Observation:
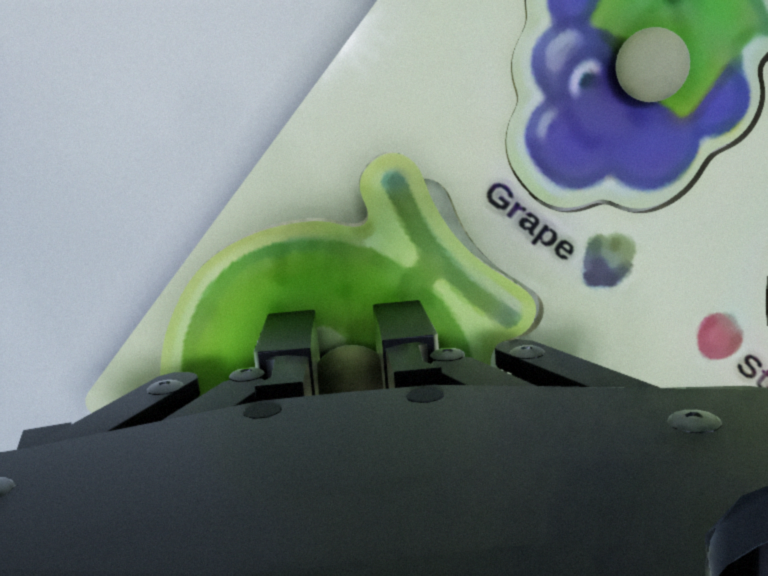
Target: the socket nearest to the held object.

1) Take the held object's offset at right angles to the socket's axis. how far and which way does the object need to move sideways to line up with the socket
8.3 mm right
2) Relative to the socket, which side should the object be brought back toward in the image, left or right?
Right
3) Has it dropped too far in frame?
No
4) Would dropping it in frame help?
Yes
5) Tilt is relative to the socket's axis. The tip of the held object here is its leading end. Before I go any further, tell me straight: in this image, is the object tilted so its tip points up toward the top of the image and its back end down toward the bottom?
Yes
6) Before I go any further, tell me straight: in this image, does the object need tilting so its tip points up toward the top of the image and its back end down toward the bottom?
No
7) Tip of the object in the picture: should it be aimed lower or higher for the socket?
lower
